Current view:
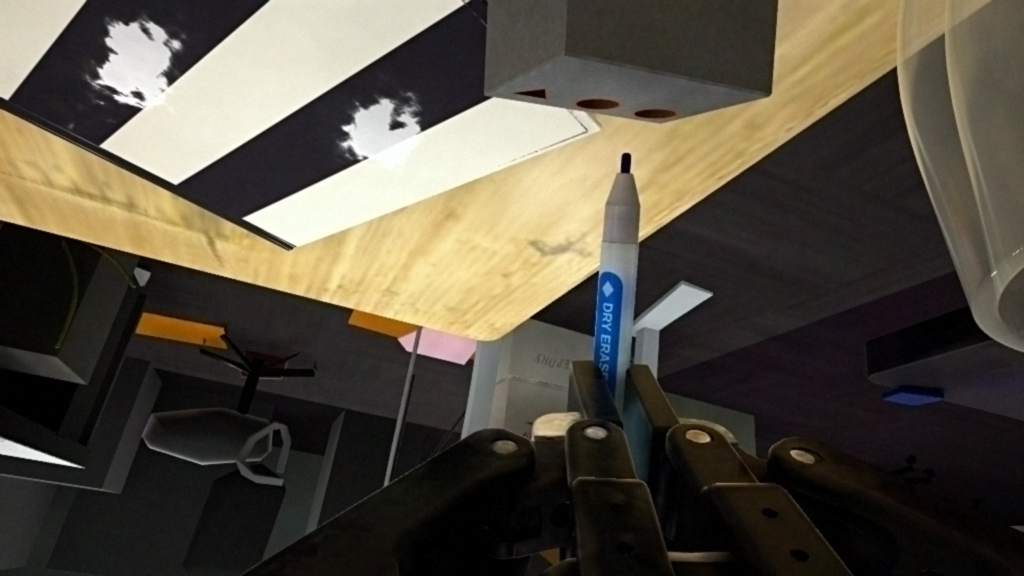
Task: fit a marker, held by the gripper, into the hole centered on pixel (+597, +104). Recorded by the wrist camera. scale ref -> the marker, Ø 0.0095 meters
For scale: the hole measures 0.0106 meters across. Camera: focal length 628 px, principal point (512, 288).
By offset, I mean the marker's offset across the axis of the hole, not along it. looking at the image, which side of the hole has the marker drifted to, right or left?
right
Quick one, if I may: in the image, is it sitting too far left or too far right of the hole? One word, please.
right
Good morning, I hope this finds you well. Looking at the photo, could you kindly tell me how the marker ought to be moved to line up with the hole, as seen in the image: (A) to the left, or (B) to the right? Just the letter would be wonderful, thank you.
A
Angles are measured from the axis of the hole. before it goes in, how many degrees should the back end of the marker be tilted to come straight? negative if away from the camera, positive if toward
+6°
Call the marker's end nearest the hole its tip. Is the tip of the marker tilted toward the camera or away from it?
toward
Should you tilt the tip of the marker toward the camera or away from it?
away
